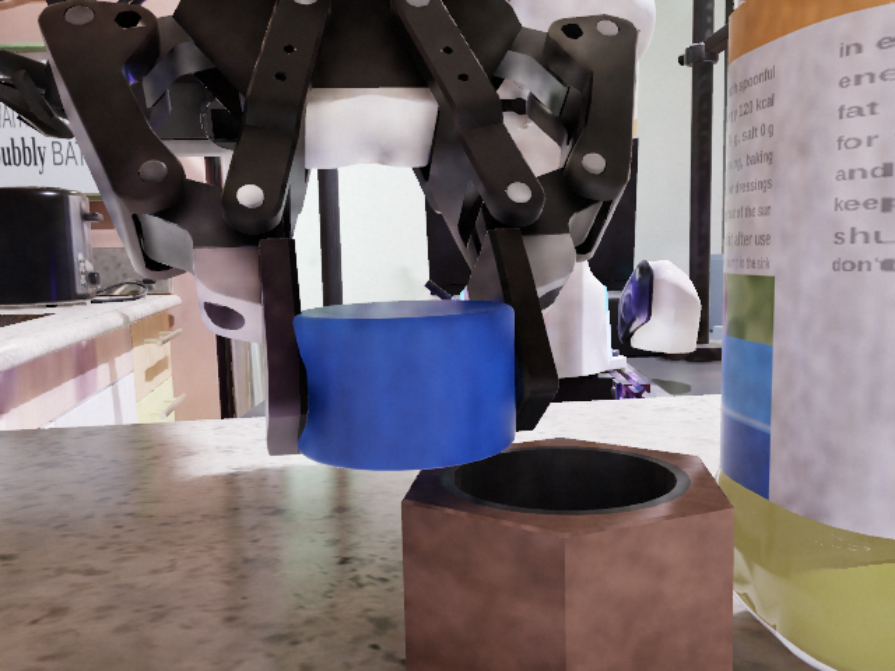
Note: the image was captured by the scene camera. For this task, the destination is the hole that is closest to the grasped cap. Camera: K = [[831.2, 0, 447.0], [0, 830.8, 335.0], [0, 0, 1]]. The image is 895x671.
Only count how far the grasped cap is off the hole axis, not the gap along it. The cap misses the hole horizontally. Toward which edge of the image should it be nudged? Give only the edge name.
right

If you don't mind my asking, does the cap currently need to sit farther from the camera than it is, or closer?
farther

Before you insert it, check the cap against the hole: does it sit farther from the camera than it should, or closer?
Closer
